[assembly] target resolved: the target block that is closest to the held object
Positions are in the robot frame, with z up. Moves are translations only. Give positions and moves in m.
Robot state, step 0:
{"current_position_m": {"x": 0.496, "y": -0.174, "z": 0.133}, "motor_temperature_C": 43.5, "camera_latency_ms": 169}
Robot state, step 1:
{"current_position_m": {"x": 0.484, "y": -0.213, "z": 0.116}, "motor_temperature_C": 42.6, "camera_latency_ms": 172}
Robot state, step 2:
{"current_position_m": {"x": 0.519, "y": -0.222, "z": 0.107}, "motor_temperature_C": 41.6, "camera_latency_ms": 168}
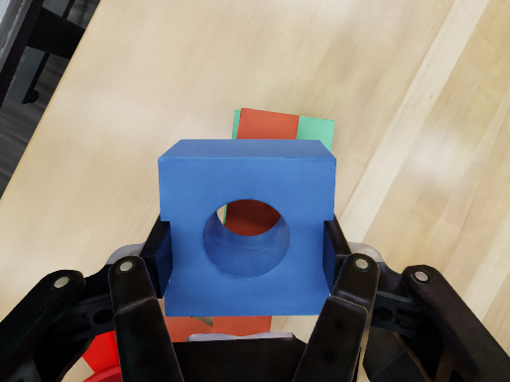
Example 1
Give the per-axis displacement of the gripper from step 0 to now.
{"x": 0.023, "y": -0.048, "z": -0.026}
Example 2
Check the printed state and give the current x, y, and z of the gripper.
{"x": 0.519, "y": -0.222, "z": 0.107}
